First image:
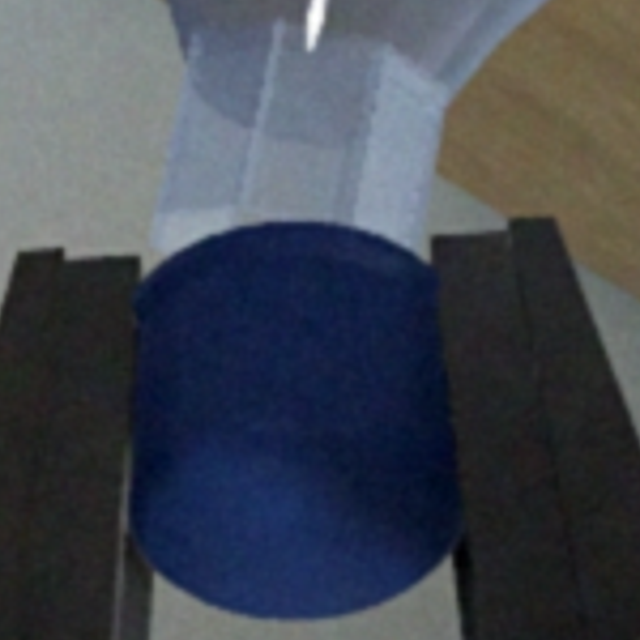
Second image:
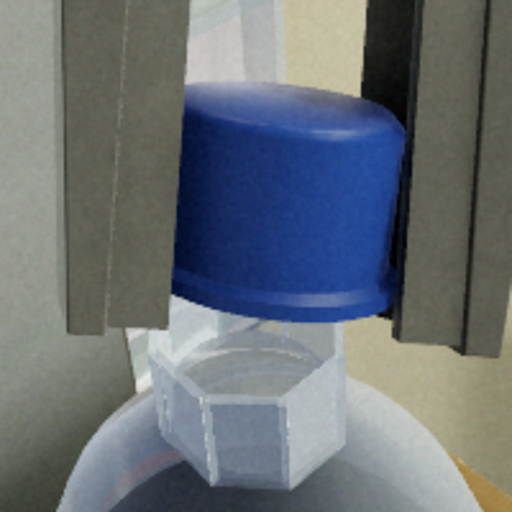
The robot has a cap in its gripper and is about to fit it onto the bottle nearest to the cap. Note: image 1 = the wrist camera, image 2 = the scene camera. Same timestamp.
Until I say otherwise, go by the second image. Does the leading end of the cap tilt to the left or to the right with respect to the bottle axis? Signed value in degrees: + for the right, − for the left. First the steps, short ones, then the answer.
Leading end at [262, 271]
20 mm back along its center line: [279, 123]
If it were straight, that would be at [255, 159]
The difference has a component of 28.2 px to the right
At about 8.17 px/mm, that's 28.2 / 8.17 = 3.5 mm
Its tail end leans asin(3.5 / 20) = 10° that way, so its leading end points to the left
Answer: -10

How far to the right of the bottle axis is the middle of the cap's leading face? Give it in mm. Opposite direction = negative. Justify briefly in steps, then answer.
Leading end at [262, 271], bottle at [244, 323]
Gap along the axis ≈ 9.1 mm
Pushed straight on, it lands at [265, 316]
Its miss has a component of 21.6 px to the right
Scale that way ≈ 7.43 px/mm
Offset = 21.6 / 7.43 = 2.9 mm
Answer: 2.9

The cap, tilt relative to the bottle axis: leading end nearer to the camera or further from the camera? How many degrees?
29° nearer

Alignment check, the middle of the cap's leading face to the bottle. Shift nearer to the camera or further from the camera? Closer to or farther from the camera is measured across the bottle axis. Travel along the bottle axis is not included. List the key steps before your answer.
The second image: leading end at [262, 271], bottle at [244, 323]
The first image: leading end at [290, 346], bottle at [278, 256]
Let g be the gap along the axis, d the offset away from the second image's camera, and s the offset to the right in the second image
s ≈ 2.9 mm
In the second image it looks 6.6 mm out along the axis: 0.64 g + 0.77 d - 0.01 s = 6.6
In the first image it looks 8.4 mm out along the axis: 0.95 g - 0.3 d - 0.01 s = 8.4
Solving: g = 9.2 mm, d = 1.0 mm
Answer: Nearer

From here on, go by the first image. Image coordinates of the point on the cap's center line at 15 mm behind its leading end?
[294, 465]

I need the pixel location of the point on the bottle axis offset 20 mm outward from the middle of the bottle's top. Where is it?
[239, 449]

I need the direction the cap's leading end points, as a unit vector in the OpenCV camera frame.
[0.01, -0.73, 0.68]

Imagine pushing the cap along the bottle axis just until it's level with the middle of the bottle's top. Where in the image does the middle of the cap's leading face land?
[307, 259]
